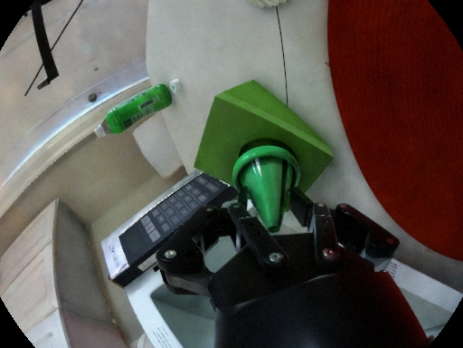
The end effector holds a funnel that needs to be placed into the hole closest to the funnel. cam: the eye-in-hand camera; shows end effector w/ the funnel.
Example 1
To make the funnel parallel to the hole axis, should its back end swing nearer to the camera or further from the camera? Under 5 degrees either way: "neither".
neither

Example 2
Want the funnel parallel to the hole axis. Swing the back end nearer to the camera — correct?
yes

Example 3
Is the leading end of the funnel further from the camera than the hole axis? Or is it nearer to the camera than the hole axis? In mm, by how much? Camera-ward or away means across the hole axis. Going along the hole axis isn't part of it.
further, 1 mm
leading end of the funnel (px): (265, 173)
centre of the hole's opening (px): (266, 167)
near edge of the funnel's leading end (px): (272, 145)
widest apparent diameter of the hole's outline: 63 px
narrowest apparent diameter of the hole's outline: 53 px
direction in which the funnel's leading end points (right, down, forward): [0.04, -0.64, 0.76]
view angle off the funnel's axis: 41 degrees
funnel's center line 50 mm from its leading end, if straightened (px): (257, 207)
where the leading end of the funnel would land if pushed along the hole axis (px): (267, 168)
